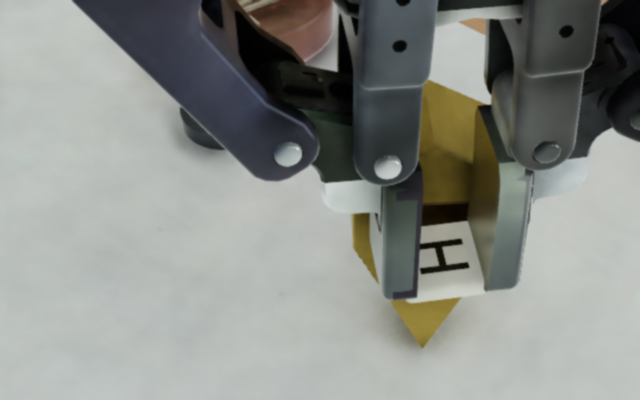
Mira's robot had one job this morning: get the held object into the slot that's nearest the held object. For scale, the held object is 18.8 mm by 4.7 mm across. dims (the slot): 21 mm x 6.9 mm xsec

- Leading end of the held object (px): (431, 229)
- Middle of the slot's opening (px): (431, 215)
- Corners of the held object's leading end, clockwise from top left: (392, 228), (471, 218), (470, 231), (392, 241)
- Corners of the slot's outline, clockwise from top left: (386, 206), (477, 203), (474, 224), (385, 227)
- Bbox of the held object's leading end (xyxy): [392, 218, 471, 241]
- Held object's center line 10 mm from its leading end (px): (440, 262)
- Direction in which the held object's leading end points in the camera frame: [-0.11, -0.73, 0.67]
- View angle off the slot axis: 46°
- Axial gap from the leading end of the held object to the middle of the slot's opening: 1.4 mm
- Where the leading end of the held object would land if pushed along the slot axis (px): (431, 225)
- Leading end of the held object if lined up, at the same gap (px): (431, 219)
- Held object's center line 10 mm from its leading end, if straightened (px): (436, 261)
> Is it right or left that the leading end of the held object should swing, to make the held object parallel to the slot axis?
Right
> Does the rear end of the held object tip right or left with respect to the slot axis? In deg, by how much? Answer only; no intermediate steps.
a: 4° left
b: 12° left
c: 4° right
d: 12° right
c
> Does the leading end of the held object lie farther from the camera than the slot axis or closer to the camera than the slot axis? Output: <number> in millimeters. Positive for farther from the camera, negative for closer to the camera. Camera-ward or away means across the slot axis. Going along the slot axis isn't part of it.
3.4
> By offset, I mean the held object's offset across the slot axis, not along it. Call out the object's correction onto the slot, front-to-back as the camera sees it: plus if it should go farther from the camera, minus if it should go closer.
-3.4 mm
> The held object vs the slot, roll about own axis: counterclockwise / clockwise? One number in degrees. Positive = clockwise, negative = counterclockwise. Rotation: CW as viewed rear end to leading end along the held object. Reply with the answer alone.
-2
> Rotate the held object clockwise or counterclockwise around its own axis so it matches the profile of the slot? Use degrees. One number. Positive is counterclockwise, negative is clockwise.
-2
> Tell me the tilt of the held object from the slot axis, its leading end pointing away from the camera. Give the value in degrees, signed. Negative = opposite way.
-4
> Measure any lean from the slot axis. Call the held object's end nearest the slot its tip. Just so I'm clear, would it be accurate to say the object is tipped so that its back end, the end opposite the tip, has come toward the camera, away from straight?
No
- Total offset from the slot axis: 3.4 mm
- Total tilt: 6°
